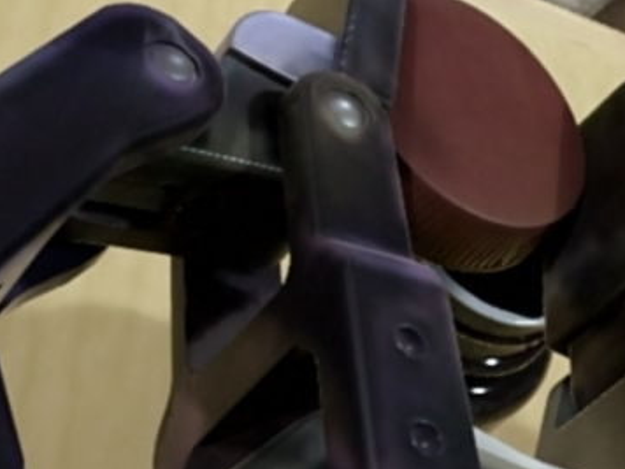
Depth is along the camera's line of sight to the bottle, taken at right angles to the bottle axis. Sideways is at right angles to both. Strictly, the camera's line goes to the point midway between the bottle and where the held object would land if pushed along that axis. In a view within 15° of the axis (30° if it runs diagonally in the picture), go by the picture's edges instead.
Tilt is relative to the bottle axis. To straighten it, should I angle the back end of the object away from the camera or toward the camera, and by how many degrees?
Toward the camera, 3.9 degrees
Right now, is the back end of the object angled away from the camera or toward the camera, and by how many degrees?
Away from the camera, 3.9 degrees
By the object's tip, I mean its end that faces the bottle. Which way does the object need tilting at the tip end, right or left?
Right
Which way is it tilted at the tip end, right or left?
left
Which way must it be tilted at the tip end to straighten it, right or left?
right
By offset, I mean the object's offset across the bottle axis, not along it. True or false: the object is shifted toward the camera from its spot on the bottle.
True
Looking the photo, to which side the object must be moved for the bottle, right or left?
Right
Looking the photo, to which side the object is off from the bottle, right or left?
Left
